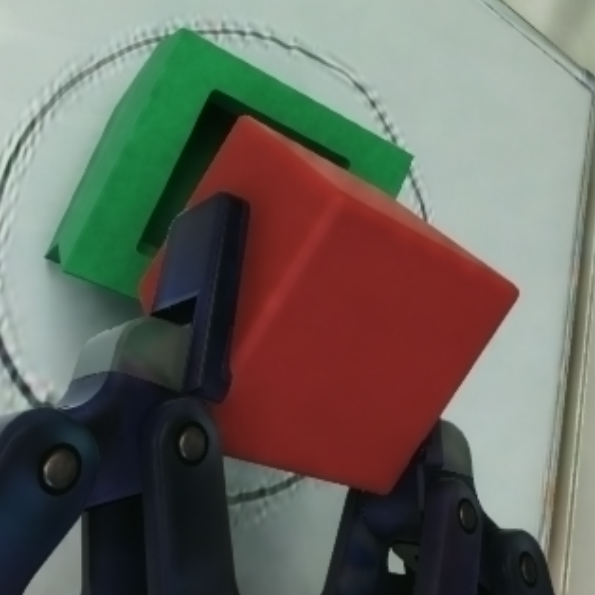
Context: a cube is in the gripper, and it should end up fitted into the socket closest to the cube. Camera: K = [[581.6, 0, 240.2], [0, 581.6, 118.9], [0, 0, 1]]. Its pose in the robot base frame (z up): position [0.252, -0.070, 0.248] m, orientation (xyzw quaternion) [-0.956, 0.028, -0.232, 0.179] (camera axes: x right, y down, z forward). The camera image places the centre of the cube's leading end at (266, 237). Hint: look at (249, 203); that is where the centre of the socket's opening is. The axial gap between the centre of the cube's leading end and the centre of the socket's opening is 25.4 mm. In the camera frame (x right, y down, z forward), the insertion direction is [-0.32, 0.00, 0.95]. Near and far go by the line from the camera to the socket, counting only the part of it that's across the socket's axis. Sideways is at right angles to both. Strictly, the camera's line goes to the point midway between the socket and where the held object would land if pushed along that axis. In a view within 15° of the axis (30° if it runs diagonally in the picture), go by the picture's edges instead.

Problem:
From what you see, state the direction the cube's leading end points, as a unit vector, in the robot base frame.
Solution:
[0.12, 0.60, -0.79]
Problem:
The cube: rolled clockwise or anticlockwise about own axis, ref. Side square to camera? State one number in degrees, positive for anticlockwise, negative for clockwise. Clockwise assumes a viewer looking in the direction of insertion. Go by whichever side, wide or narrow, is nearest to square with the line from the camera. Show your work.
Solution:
Across its leading end, its midline runs from (217, 318) to (317, 154)
Square to the camera, that would run from (190, 300) to (341, 176)
So it's rolled about 23° anticlockwise
Answer: 23
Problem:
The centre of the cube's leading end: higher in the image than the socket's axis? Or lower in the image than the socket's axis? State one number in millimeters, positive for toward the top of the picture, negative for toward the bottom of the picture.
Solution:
-6.5
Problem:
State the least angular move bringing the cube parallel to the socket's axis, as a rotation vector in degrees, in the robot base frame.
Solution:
[-16, 0, -3]
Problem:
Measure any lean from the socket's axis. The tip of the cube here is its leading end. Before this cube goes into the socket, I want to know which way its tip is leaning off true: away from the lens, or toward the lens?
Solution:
Toward the lens
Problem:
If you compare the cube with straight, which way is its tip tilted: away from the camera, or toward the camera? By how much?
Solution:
Toward the camera, 8 degrees
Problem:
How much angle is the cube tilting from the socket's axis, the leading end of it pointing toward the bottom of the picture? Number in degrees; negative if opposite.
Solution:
-14
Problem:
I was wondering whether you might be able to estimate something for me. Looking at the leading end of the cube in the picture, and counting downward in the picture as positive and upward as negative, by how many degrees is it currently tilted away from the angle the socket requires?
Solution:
-14°
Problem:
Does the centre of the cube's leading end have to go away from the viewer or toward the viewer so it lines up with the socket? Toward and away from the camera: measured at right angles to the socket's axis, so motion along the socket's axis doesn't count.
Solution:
Away
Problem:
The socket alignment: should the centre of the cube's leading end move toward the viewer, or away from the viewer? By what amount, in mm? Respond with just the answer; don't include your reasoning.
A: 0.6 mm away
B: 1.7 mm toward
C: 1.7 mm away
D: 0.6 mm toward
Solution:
C
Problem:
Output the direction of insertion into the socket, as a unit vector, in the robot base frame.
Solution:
[0.14, 0.36, -0.92]
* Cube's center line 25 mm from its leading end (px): (308, 289)
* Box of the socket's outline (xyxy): [133, 87, 352, 314]
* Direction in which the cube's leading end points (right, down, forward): [-0.32, -0.27, 0.91]
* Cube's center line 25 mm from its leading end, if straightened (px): (308, 259)
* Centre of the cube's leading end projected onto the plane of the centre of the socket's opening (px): (236, 220)
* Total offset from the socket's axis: 6.7 mm
